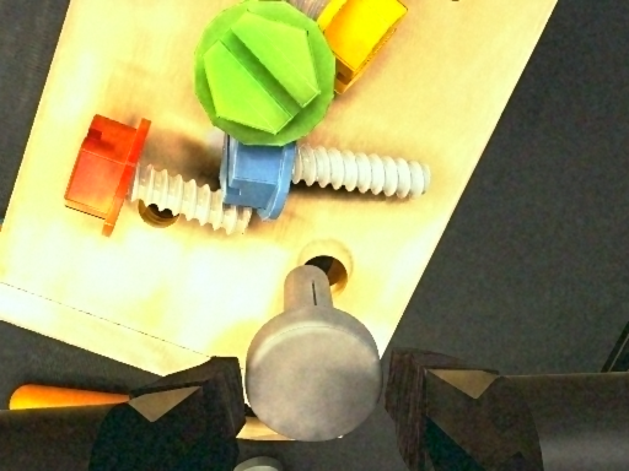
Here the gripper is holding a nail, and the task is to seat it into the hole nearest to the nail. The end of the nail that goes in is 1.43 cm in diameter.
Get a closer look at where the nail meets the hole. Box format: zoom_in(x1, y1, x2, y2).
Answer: zoom_in(210, 240, 390, 420)
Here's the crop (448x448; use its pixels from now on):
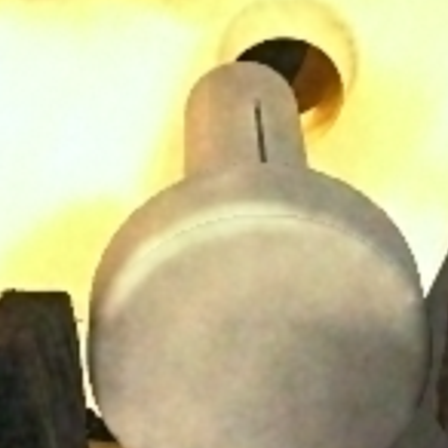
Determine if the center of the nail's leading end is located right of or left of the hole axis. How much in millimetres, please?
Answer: left, 5 mm
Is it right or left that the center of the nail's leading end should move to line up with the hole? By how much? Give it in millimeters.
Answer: right, 5 mm
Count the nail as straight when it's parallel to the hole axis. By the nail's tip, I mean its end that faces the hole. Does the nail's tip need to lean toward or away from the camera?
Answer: It needs to lean away from the camera.
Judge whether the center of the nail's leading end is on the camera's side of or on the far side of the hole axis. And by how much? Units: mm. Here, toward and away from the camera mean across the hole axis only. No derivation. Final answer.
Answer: 0 mm
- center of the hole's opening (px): [283, 95]
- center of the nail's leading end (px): [240, 111]
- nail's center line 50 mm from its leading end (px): [258, 337]
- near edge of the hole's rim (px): [277, 37]
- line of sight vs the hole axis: 21°
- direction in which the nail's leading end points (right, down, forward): [-0.05, -0.36, 0.93]
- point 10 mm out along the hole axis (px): [287, 124]
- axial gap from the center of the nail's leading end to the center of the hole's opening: 3 mm
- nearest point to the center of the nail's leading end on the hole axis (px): [284, 104]
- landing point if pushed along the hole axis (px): [240, 102]
